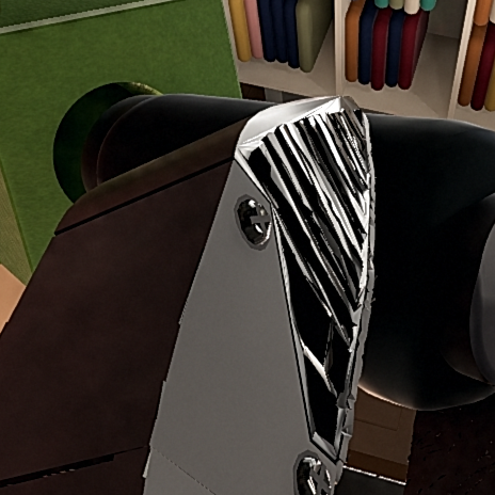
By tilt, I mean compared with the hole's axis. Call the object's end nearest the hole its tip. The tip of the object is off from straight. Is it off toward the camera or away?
toward

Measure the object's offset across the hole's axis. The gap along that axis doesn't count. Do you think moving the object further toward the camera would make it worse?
Yes

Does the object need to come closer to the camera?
No.
